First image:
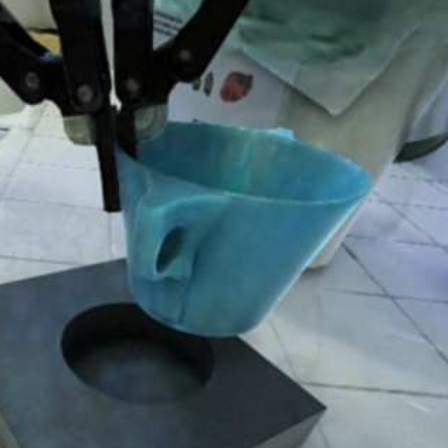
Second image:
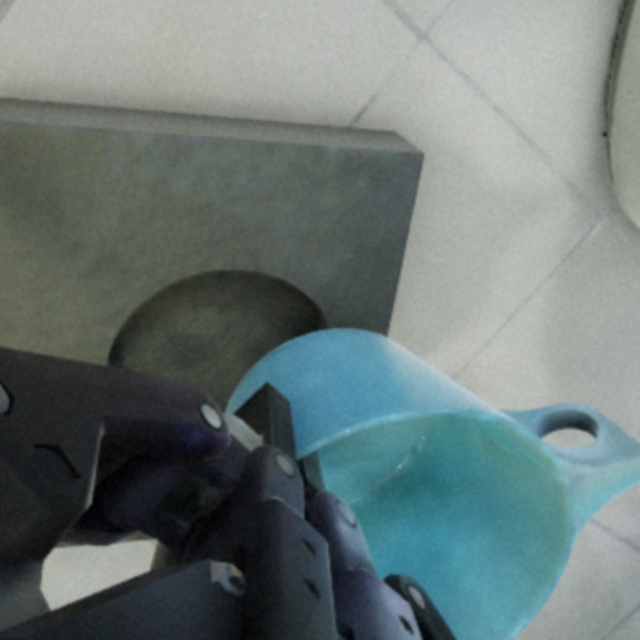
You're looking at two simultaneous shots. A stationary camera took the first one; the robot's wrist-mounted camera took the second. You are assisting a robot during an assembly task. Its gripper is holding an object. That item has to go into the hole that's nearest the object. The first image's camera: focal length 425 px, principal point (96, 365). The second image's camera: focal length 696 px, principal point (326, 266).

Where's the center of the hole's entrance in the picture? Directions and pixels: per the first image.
(138, 346)
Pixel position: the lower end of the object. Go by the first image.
(196, 296)
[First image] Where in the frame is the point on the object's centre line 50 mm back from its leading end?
(227, 194)
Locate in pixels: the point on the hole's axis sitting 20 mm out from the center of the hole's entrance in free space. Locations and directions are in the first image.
(144, 314)
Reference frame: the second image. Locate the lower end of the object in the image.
(326, 416)
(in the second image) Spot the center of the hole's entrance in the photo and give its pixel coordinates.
(225, 373)
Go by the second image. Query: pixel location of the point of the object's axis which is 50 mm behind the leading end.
(375, 532)
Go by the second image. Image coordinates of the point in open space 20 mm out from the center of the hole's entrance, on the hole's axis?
(233, 408)
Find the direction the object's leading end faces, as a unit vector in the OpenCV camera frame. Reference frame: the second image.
[-0.26, -0.42, 0.87]
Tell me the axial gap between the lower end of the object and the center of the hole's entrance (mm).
23 mm
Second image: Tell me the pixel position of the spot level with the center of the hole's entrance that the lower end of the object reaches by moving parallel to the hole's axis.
(309, 376)
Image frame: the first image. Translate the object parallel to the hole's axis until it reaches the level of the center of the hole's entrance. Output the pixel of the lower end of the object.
(185, 333)
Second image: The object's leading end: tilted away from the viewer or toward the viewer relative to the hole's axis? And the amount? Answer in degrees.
0 degrees
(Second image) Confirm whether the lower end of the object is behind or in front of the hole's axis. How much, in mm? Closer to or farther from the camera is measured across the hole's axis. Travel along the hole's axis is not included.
behind, 13 mm
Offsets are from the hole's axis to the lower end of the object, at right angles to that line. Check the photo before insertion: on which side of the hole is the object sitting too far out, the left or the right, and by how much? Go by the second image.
The right, 27 mm
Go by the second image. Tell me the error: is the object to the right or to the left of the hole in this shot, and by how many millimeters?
To the right, 27 millimeters
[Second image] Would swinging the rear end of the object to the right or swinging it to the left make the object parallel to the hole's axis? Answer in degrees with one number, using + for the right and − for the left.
0
